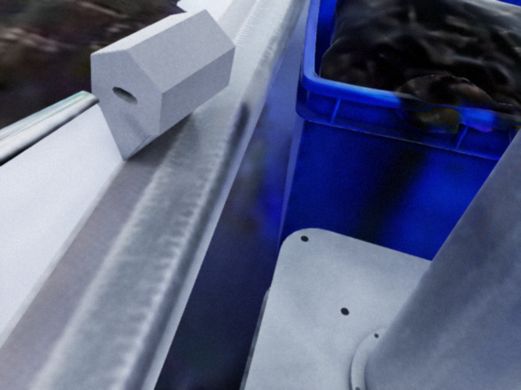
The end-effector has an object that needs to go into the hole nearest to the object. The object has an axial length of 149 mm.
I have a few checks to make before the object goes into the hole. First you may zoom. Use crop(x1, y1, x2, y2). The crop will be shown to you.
crop(0, 10, 190, 200)
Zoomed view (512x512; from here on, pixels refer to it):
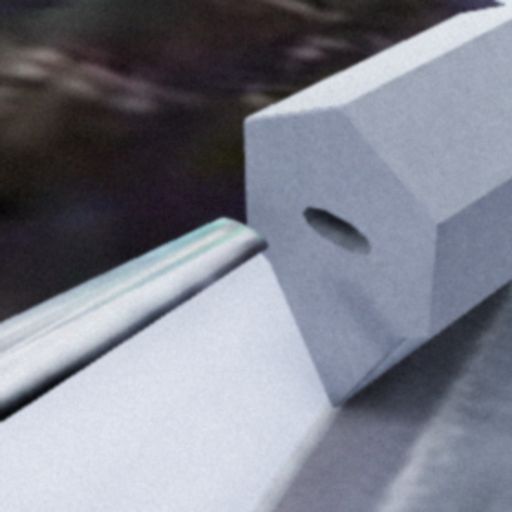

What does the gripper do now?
Tilt the object's back end 4° away from the camera, pivoting on its leading end. Shift the object 5.3 mm down in the image and 5.5 mm toward the camera. Then guide it straight in.

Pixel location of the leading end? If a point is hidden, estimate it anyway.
(247, 231)

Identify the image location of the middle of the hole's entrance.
(337, 231)

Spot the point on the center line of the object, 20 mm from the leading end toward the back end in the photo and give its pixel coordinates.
(126, 298)

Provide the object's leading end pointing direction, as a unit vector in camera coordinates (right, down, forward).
[0.44, -0.52, 0.74]

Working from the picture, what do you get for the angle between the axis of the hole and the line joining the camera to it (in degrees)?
51

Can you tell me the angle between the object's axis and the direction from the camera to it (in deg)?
50

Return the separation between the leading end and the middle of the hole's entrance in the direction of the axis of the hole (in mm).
7.3

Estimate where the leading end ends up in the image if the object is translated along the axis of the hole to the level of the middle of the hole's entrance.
(289, 207)
